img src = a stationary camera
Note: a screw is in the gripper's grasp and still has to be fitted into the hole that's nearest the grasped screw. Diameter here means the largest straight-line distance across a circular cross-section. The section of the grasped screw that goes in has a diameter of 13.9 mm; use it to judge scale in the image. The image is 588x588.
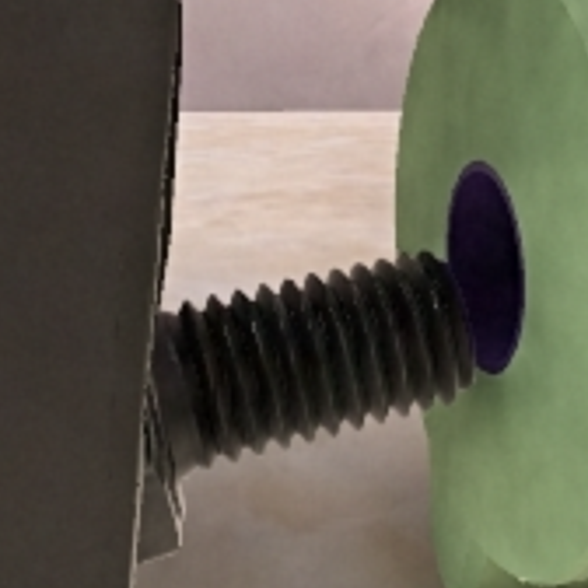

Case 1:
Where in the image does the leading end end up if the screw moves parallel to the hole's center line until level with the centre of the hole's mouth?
(466, 318)
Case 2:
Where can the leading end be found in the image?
(452, 320)
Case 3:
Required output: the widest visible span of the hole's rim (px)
195 px
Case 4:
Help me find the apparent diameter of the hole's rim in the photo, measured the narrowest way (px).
70 px
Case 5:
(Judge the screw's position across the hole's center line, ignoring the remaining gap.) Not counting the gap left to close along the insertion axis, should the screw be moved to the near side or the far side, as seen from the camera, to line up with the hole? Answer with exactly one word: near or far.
near
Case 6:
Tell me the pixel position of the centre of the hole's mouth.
(481, 267)
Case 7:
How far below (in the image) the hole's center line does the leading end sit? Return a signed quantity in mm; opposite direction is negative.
4.3
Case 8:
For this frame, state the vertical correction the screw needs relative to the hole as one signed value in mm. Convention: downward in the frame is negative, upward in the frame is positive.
+4.3 mm
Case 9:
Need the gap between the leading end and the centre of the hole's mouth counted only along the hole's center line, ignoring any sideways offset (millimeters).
1.4 mm
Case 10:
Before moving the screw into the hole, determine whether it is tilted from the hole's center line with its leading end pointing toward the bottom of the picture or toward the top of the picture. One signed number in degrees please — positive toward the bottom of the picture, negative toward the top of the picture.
-7.6
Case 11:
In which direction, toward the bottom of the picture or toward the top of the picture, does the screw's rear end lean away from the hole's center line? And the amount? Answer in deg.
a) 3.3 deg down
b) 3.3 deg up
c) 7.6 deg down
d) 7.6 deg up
c
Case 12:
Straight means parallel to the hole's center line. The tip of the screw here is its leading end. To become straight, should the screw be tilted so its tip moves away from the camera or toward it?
It should be tilted so its tip moves away from the camera.
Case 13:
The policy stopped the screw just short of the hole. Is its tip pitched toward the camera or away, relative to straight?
Its tip is pitched toward the camera.
